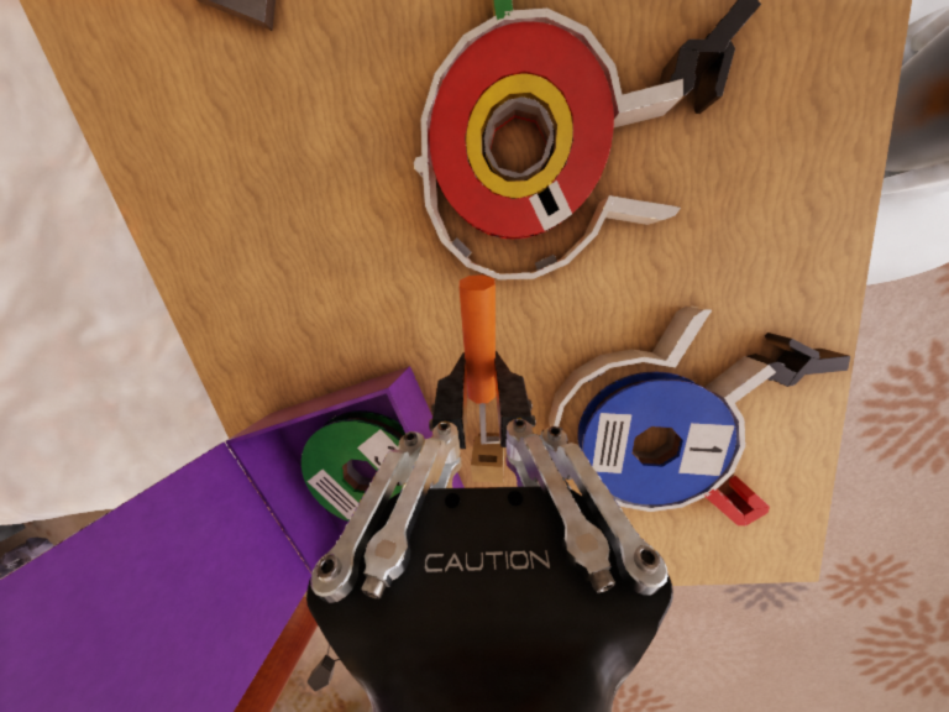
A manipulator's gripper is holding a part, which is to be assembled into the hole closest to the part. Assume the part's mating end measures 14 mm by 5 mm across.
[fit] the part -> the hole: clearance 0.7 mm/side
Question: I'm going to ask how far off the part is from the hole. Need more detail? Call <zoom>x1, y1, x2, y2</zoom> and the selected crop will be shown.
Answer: <zoom>420, 380, 550, 510</zoom>
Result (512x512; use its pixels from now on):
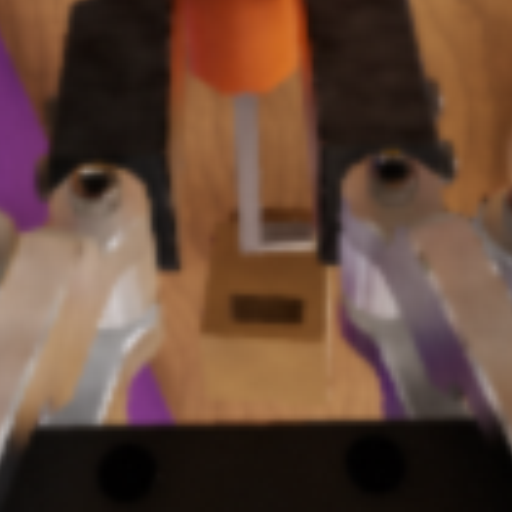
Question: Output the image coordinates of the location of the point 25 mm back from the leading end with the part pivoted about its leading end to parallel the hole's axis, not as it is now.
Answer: (273, 150)
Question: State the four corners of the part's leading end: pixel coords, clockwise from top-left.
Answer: (239, 231), (313, 228), (315, 250), (240, 254)
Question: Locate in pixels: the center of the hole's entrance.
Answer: (266, 309)
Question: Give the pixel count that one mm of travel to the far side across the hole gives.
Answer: 4.3
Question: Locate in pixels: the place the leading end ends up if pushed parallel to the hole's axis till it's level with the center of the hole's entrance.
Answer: (280, 321)
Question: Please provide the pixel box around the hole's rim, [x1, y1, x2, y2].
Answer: [226, 293, 304, 325]
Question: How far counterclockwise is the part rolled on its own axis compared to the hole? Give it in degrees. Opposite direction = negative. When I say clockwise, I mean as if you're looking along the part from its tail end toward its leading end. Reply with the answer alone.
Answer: 7.5
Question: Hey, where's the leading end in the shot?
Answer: (277, 240)
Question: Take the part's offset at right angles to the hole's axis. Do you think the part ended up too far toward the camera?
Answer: Yes
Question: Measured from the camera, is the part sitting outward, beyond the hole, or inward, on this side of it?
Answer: Inward
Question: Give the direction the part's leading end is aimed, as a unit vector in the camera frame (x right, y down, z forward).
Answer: [0.05, 0.79, 0.62]
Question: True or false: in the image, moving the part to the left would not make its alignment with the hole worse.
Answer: True
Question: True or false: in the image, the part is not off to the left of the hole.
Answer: True
